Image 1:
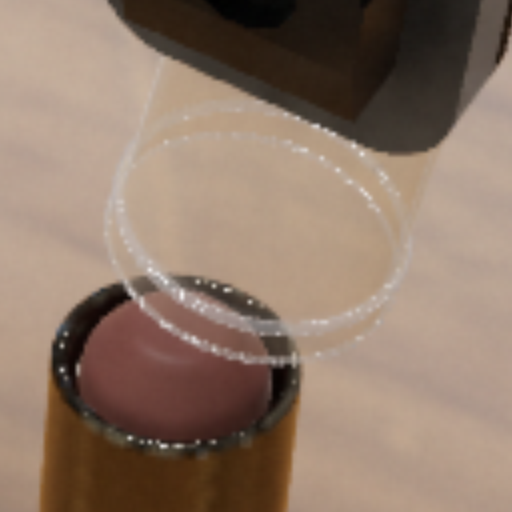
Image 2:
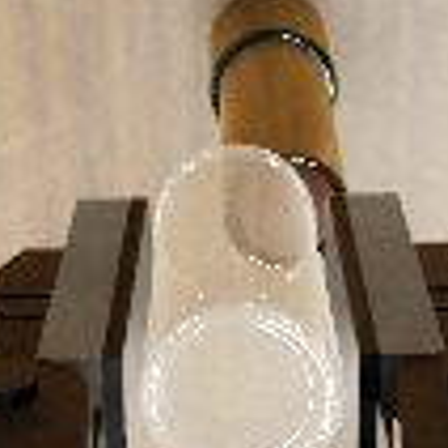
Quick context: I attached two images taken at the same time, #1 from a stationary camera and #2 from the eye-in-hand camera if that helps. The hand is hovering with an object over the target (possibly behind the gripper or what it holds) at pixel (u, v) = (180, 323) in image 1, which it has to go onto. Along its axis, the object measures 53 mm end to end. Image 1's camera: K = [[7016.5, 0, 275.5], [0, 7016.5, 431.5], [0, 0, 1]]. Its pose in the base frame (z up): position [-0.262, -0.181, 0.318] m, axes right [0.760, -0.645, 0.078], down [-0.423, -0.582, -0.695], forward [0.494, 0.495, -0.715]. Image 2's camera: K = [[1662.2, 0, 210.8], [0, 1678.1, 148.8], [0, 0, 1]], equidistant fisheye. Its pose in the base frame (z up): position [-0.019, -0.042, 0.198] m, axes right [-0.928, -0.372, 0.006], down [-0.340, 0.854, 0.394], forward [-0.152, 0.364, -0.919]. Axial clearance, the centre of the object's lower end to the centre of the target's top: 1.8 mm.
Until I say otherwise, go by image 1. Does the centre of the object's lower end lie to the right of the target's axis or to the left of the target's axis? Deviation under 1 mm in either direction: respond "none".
Right

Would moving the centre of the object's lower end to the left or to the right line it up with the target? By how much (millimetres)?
Left, 3.7 mm

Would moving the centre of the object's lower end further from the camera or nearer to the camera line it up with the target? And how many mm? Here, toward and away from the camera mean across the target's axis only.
Nearer, 5.1 mm

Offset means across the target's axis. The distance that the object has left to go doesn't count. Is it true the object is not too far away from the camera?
No

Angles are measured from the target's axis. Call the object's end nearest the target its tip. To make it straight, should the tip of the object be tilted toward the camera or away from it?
The tip should be tilted 3° toward the camera.

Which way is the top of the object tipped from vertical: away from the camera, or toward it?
toward

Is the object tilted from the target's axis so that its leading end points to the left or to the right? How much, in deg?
Left, 9°

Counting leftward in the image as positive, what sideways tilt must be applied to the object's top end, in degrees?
9°
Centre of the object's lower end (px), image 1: [252, 248]
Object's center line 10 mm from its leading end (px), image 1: [289, 137]
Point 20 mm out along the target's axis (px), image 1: [204, 76]
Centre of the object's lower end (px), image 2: [234, 221]
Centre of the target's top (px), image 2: [288, 225]
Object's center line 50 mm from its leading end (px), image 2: [242, 388]
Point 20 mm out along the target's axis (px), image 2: [297, 309]
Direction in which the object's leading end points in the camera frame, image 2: [0.00, -0.24, 0.97]
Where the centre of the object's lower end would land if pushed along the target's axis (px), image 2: [234, 214]
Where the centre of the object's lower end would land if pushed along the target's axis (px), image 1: [249, 269]
